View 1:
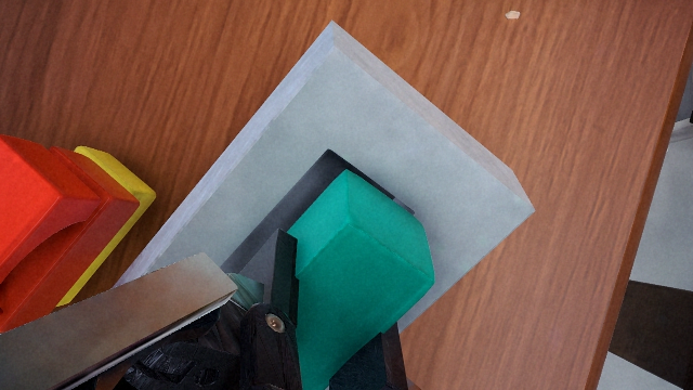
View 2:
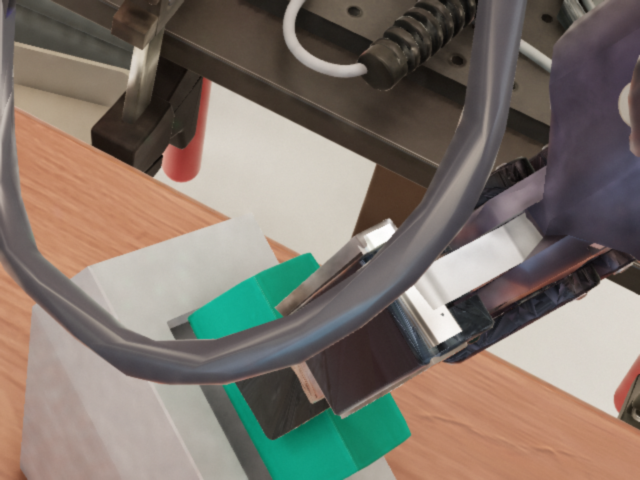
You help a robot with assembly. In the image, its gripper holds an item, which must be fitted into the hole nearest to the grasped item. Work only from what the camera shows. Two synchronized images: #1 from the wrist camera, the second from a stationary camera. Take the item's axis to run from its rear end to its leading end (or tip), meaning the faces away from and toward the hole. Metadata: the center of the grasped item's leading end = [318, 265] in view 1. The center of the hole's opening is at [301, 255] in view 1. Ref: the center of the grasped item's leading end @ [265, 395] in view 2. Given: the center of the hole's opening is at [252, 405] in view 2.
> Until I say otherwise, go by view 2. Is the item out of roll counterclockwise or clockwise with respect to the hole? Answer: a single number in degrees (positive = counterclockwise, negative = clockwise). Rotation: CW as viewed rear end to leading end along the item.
1
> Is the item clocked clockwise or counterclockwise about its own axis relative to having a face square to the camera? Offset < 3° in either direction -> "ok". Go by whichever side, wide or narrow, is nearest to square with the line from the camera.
ok
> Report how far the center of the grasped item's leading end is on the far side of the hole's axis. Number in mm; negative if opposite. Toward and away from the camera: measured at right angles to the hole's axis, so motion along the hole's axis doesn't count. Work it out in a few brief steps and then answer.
View 2: leading end at [265, 395], hole at [252, 405]
View 1: leading end at [318, 265], hole at [301, 255]
Let g be the gap along the axis, d the offset away from view 2's camera, and s the offset downward in view 2
s ≈ -0.8 mm
In view 2 it looks 4.4 mm out along the axis: 0.75 g + 0.66 d = 4.4
In view 1 it looks 5.1 mm across the axis (right is positive): 0.83 d - 0.56 s = 5.1
Solving: g = 0.9 mm, d = 5.6 mm
Answer: 5.6
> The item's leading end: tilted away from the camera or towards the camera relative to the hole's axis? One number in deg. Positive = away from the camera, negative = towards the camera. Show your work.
Leading end at [265, 395]
10 mm back along its center line: [288, 381]
If it were straight, that would be at [288, 381]
The difference has a component of 0.4 px towards the camera
At about 2.28 px/mm, that's 0.4 / 2.28 = 0.2 mm
Its rear end leans asin(0.2 / 10) = 1° that way, so its leading end points away from the camera
Answer: 1
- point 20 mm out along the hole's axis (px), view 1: [299, 297]
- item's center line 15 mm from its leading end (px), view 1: [317, 296]
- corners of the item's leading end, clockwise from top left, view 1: [345, 164], [424, 222], [296, 351], [219, 305]
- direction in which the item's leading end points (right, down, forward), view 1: [-0.02, -0.47, 0.88]
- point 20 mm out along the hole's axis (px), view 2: [300, 377]
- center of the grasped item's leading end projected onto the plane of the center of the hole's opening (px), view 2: [263, 396]
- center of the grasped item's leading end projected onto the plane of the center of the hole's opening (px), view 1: [318, 263]
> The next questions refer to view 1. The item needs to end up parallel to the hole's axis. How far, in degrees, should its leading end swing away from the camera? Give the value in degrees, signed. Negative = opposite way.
-1
